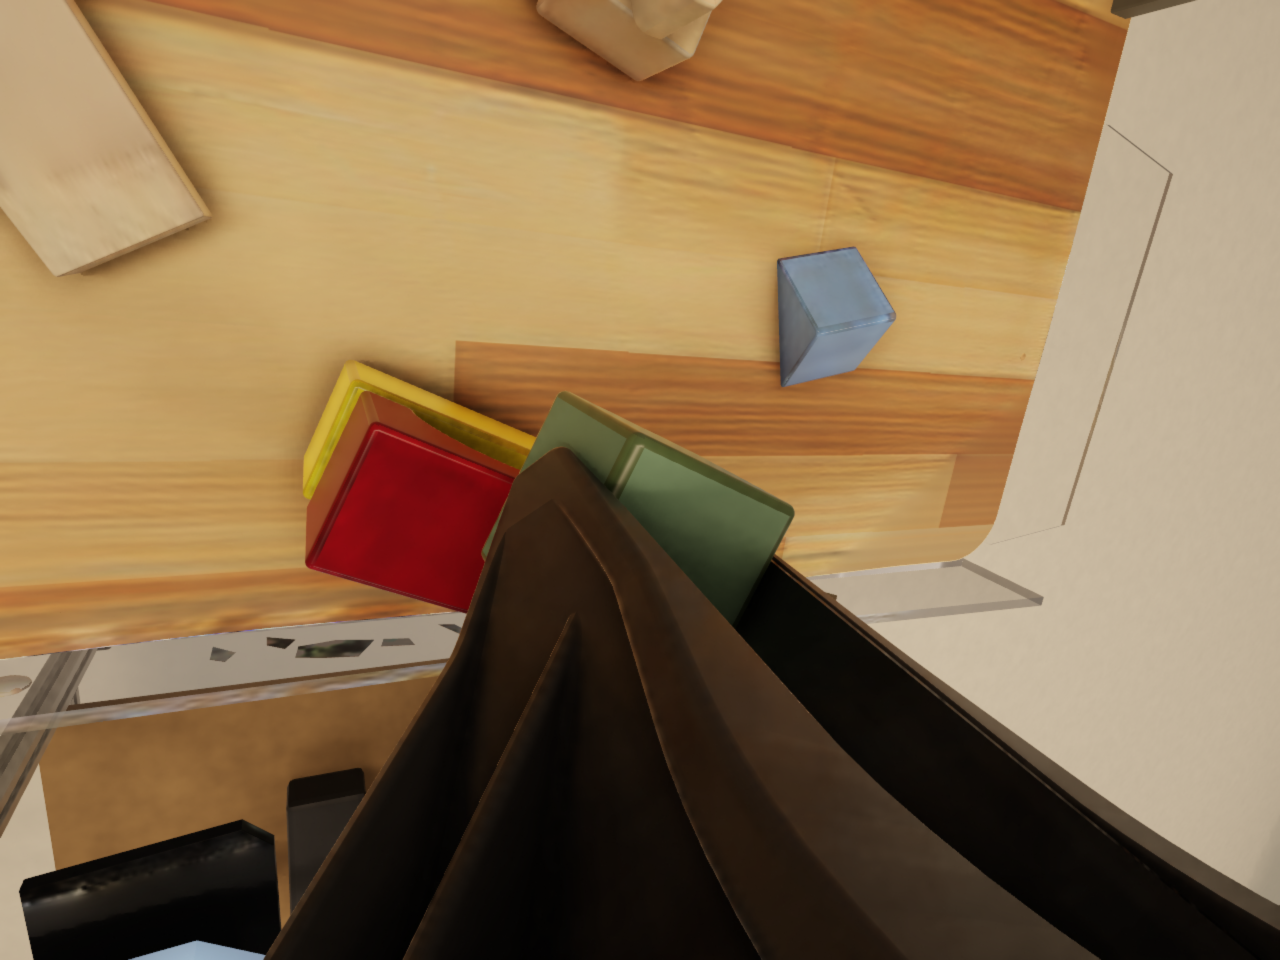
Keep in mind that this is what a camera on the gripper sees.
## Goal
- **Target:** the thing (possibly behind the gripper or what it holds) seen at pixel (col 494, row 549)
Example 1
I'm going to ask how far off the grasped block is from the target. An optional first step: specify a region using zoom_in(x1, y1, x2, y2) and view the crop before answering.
zoom_in(220, 80, 960, 820)
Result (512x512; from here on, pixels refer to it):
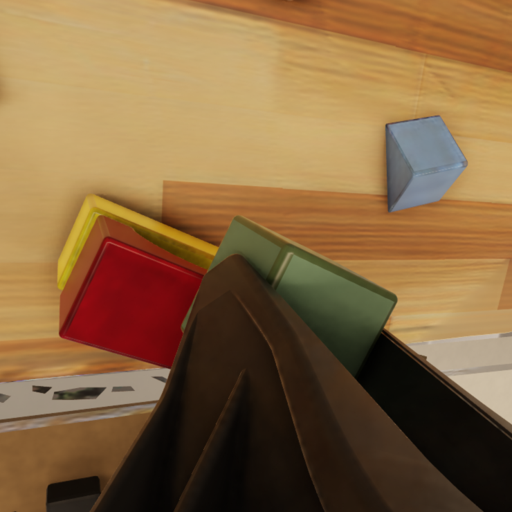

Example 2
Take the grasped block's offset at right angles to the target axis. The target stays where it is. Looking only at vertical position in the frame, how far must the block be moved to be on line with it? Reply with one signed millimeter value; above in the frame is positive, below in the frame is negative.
-16.3 mm

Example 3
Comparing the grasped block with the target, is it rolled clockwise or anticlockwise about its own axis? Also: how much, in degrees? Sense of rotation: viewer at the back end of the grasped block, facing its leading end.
0°

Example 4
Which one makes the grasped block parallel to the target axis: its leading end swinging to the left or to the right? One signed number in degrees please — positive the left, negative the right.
-1

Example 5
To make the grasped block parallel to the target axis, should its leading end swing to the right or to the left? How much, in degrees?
1° right

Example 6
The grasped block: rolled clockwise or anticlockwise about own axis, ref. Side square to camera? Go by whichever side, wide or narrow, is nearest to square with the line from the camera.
Anticlockwise
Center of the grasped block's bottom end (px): (258, 291)
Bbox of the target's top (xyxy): [56, 235, 298, 395]
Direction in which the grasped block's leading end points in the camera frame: [-0.43, -0.30, 0.85]
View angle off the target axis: 27°
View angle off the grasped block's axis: 30°
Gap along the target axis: 23.1 mm
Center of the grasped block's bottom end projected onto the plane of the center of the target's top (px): (229, 264)
